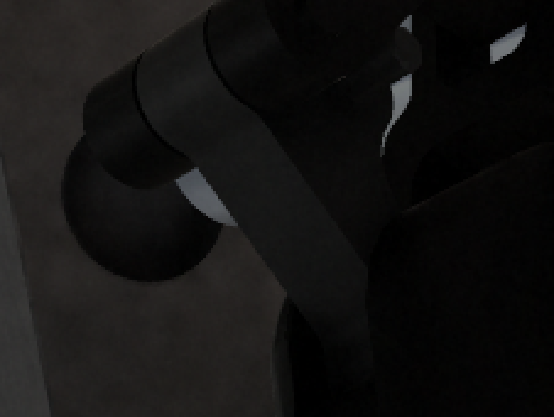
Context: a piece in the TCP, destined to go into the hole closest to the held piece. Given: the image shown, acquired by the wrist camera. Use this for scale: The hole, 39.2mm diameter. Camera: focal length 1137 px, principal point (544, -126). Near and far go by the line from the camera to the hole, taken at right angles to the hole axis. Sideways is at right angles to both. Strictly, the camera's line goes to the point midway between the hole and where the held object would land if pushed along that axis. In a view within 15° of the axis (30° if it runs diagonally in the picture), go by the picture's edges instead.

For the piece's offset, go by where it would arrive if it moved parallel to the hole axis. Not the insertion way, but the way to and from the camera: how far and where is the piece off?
13 mm too far from the camera

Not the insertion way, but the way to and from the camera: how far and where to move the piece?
13 mm closer to the camera

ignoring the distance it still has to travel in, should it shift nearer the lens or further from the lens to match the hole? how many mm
nearer the lens, 13 mm

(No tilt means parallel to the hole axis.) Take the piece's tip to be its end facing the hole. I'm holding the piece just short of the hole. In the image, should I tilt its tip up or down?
Down

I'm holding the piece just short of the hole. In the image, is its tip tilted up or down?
Up
